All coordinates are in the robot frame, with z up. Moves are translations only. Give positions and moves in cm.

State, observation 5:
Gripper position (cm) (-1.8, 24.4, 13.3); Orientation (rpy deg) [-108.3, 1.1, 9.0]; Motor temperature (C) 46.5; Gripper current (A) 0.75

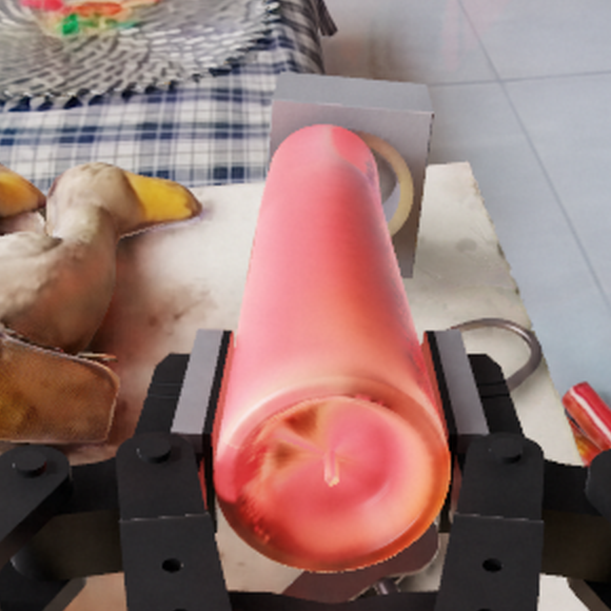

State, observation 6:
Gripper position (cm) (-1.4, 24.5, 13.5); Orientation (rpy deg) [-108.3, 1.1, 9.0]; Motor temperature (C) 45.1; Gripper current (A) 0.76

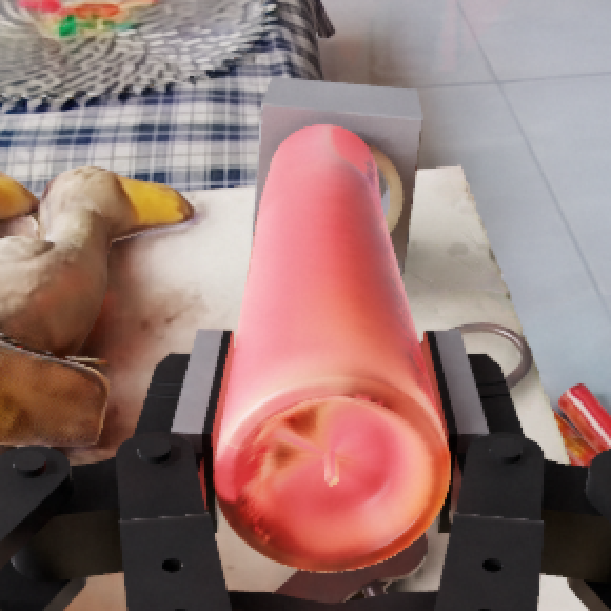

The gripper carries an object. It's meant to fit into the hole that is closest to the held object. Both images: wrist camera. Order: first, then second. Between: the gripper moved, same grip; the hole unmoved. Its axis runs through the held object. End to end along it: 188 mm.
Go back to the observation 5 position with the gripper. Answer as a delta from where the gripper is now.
(-0.4, -0.1, -0.2)
